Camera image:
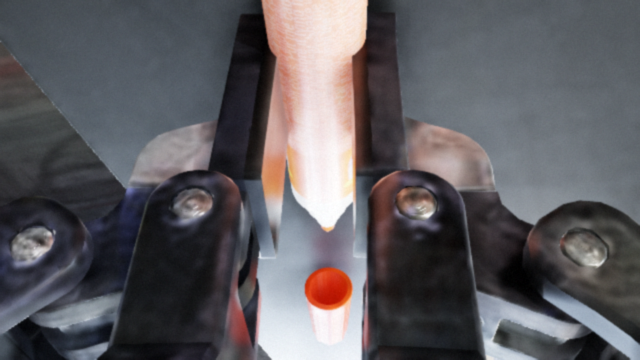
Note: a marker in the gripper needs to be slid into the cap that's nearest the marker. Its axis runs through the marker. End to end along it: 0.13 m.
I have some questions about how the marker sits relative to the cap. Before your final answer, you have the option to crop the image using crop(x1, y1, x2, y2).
crop(240, 90, 480, 330)
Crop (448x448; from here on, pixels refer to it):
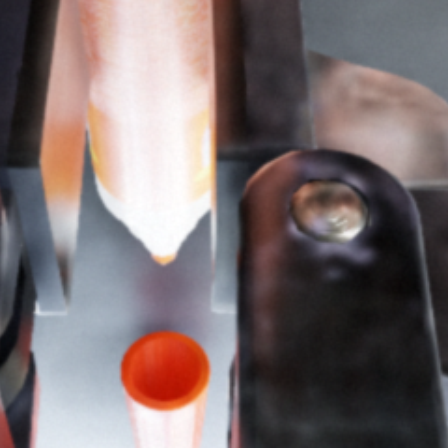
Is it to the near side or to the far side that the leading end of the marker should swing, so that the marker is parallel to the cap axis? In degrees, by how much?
10° to the near side
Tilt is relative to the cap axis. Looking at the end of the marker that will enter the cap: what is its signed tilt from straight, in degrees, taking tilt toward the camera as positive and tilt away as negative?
-10°
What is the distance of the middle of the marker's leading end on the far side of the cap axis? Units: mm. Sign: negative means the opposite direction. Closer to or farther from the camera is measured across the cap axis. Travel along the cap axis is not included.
4.6
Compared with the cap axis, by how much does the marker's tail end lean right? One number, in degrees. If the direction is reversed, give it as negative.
-1
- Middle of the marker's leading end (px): (164, 260)
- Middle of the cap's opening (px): (165, 369)
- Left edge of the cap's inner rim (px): (129, 370)
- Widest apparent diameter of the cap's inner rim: 71 px
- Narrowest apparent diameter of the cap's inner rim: 62 px
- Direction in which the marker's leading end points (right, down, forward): [0.04, 0.50, 0.87]
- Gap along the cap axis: 23.1 mm
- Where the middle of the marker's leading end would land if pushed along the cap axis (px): (166, 343)
